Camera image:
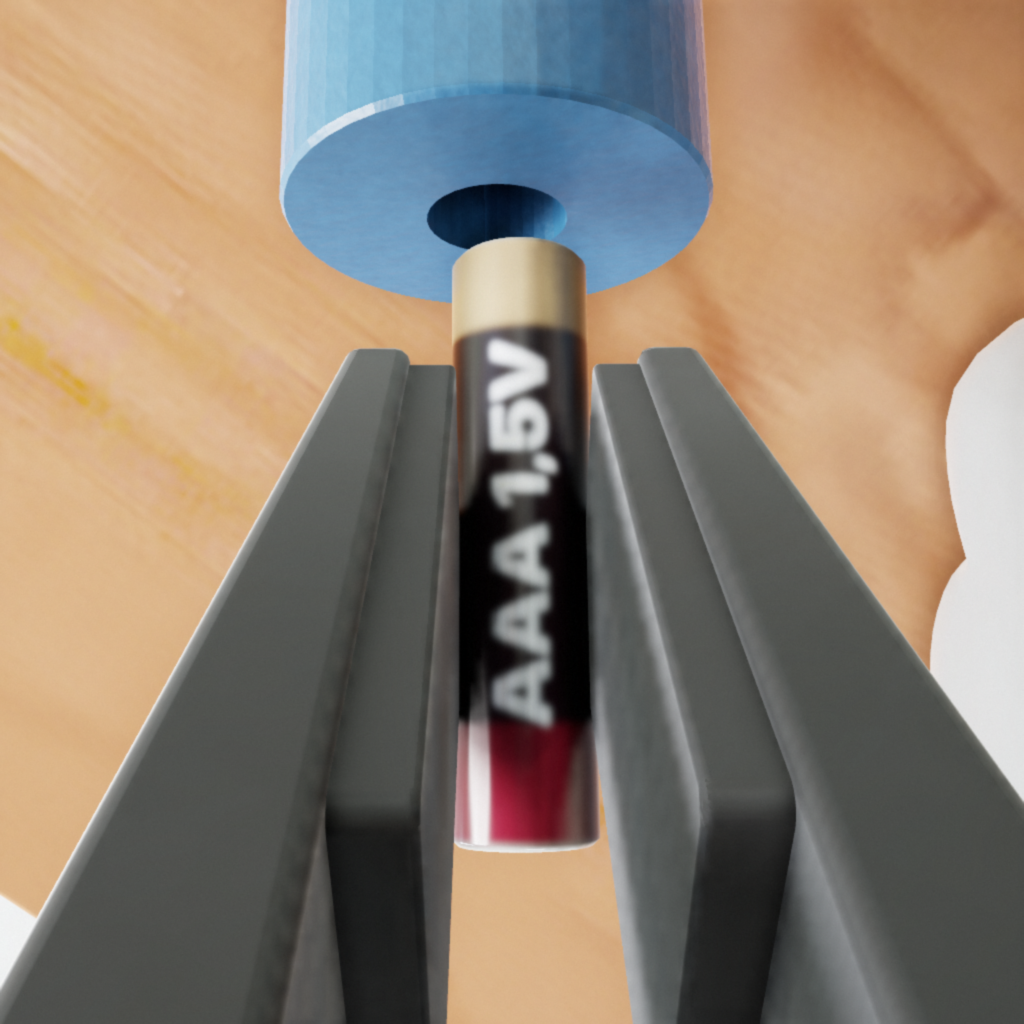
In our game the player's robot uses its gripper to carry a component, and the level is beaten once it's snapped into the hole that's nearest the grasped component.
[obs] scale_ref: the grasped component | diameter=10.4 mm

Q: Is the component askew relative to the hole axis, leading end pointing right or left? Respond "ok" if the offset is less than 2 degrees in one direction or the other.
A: ok
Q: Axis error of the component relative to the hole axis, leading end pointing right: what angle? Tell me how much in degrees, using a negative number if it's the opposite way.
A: 0.3
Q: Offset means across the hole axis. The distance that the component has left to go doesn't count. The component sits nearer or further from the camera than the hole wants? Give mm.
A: Nearer, 2.5 mm.
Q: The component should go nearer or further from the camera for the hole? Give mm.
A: Further, 2.5 mm.
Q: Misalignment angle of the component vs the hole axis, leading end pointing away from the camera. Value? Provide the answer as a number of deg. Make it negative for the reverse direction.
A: -0.5
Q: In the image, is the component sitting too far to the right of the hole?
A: Yes
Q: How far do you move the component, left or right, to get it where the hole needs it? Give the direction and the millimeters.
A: 1.7 mm left
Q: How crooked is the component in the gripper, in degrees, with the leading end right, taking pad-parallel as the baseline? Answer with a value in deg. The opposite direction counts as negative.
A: 0.0
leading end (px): (518, 249)
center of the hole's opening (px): (497, 220)
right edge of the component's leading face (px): (581, 248)
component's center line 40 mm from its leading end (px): (524, 777)
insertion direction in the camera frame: [-0.01, -0.98, 0.21]
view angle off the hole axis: 62.1 degrees
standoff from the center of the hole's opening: 0.38 cm
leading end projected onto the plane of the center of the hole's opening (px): (518, 204)
